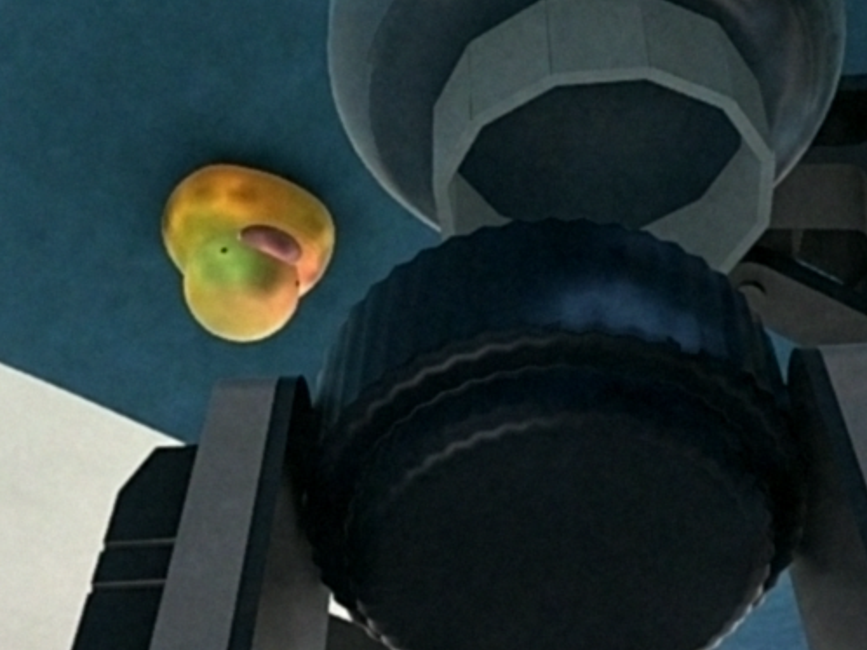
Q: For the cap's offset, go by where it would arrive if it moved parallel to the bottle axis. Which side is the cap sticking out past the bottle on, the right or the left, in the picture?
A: left

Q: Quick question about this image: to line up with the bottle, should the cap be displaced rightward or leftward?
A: It should be displaced rightward.

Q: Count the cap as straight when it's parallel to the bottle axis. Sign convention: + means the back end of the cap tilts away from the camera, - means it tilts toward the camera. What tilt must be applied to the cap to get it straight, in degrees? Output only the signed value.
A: +12

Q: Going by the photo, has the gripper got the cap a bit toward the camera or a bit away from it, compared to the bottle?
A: A bit toward the camera, 1.8 mm.

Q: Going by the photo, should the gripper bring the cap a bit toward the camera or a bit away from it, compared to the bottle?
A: A bit away from the camera, 1.8 mm.
